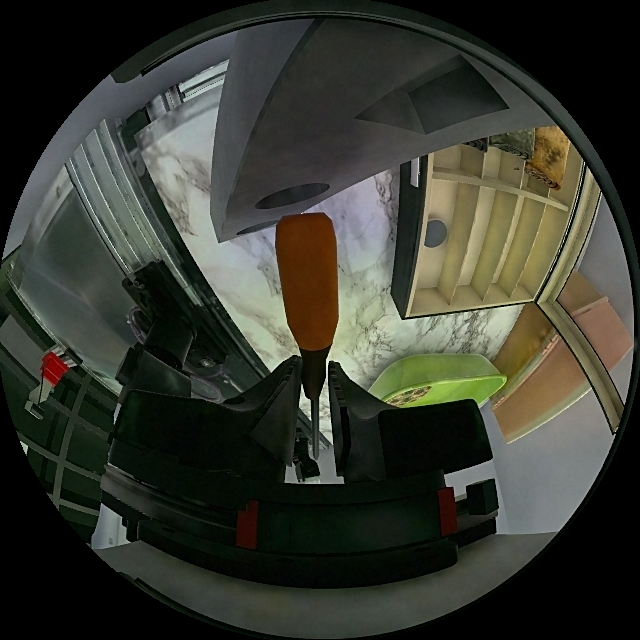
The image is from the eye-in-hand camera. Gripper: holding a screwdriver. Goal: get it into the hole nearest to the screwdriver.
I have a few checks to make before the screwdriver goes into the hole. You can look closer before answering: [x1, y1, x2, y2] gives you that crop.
[90, 150, 410, 470]
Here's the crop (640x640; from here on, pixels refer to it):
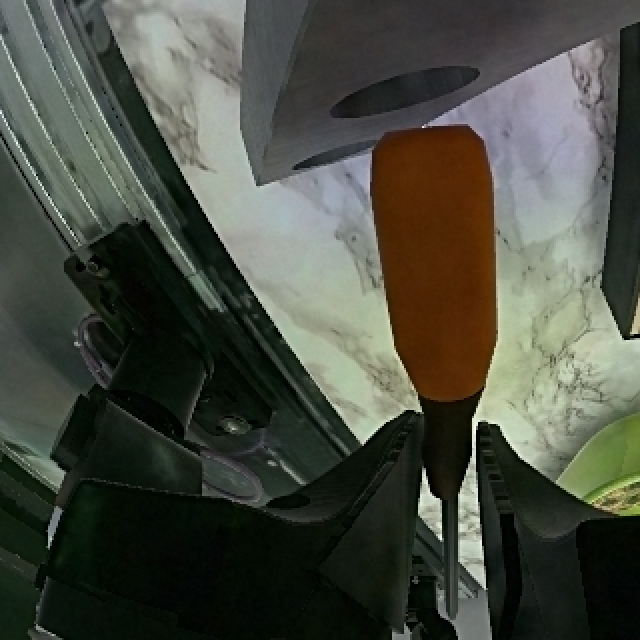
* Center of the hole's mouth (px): [404, 93]
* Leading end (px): [427, 125]
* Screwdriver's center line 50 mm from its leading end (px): [439, 330]
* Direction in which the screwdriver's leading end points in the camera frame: [-0.04, -0.89, -0.46]
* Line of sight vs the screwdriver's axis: 90 deg
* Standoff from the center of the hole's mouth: 7 mm
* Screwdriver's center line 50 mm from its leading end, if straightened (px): [484, 333]
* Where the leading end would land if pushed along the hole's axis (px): [419, 97]
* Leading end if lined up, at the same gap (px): [413, 124]

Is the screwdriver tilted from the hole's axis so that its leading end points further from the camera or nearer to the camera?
Nearer

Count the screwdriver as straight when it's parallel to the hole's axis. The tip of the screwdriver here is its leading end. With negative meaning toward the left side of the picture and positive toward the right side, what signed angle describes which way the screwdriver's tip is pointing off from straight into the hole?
+12°

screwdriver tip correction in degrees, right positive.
-12

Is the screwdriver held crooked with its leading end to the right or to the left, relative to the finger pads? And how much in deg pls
Left, 1 deg

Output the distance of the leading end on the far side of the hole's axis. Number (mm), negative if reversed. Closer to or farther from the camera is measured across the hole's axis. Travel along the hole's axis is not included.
8

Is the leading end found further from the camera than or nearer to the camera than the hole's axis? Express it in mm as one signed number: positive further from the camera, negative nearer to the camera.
8
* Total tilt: 15 deg
